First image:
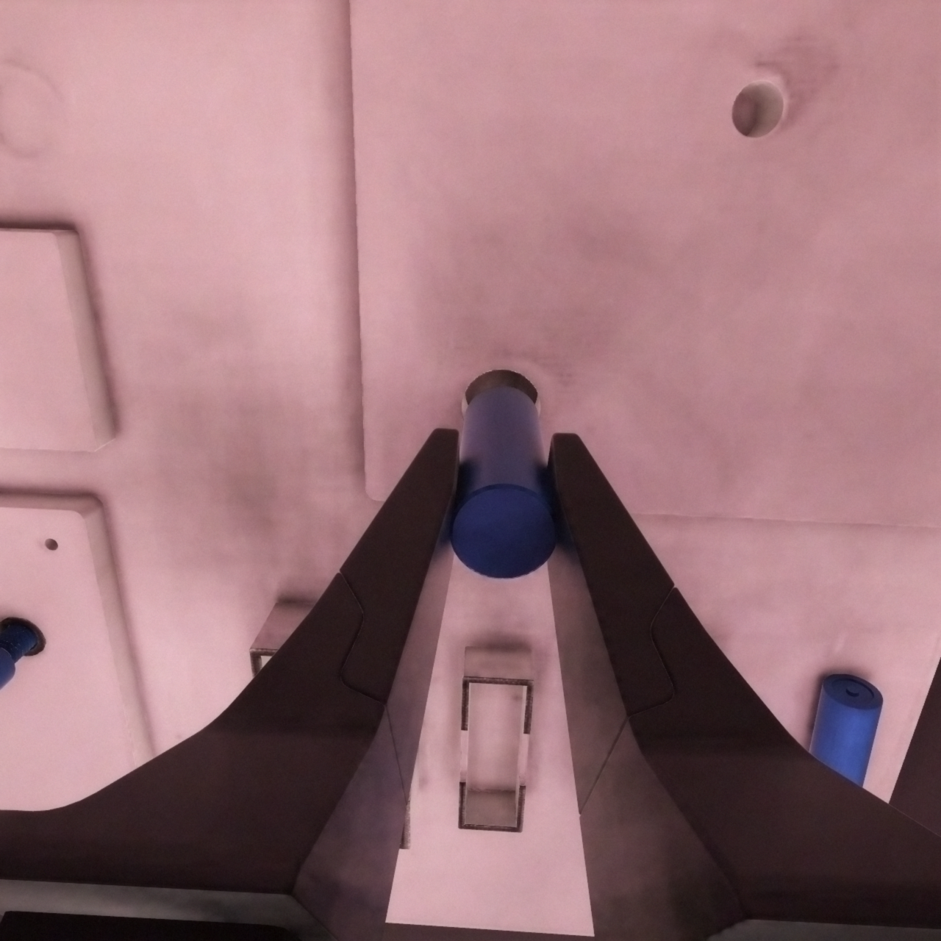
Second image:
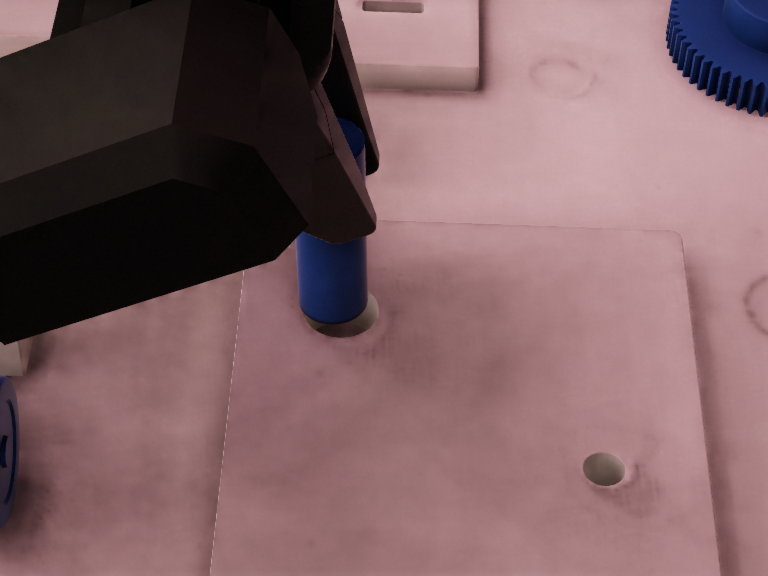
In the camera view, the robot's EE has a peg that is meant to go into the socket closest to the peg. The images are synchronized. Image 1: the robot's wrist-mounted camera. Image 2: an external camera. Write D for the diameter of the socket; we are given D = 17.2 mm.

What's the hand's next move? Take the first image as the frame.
Move the peg 1.8 mm towards the camera. Then push it straight in.
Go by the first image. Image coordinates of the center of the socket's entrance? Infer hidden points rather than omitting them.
[501, 408]
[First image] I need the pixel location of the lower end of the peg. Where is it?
[501, 420]
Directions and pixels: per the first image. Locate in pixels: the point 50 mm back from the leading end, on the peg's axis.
[503, 534]
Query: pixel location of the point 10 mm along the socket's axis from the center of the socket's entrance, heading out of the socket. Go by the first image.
[500, 422]
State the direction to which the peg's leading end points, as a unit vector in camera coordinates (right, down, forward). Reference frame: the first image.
[0.04, -0.40, 0.92]
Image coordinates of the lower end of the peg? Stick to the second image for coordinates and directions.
[333, 300]
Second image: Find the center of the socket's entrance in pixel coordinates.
[341, 309]
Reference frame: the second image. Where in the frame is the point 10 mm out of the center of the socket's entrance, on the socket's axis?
[341, 279]
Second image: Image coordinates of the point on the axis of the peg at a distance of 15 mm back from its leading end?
[331, 255]
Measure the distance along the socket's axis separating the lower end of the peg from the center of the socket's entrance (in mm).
3.3 mm
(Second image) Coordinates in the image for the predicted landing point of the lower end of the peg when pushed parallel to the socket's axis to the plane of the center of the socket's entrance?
[333, 310]
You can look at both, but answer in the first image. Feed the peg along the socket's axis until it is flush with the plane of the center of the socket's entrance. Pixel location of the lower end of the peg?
[501, 416]
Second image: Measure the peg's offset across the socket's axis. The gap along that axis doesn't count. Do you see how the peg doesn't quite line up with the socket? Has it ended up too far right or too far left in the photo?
It's ended up too far left.
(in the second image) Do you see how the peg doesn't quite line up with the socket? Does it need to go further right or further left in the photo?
It needs to go further right.
